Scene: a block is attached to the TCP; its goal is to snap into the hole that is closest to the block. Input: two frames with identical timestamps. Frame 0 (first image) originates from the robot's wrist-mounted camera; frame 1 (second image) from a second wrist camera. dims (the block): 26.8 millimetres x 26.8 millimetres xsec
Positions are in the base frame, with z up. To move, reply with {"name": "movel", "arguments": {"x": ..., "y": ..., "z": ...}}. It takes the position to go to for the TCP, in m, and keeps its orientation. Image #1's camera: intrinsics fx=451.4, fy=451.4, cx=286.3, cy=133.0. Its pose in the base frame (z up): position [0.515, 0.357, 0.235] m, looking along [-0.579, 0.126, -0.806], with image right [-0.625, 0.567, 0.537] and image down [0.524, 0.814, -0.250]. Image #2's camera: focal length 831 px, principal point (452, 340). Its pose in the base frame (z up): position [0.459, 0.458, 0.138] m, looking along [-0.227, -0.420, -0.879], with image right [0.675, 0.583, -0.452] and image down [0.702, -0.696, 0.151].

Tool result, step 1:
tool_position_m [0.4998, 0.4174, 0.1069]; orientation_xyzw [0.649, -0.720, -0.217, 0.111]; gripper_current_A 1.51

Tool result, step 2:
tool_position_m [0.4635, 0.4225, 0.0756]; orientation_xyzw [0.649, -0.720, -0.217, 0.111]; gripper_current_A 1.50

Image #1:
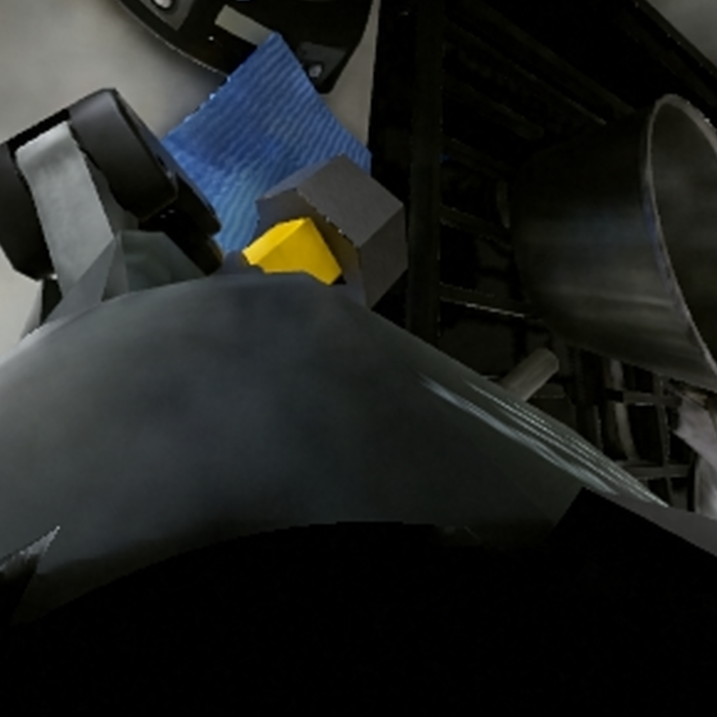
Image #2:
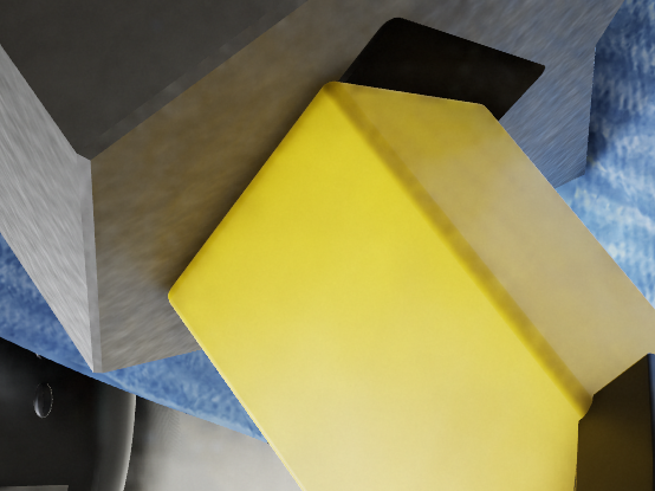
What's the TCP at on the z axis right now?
0.0756 m

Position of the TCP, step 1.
[0.4998, 0.4174, 0.1069]
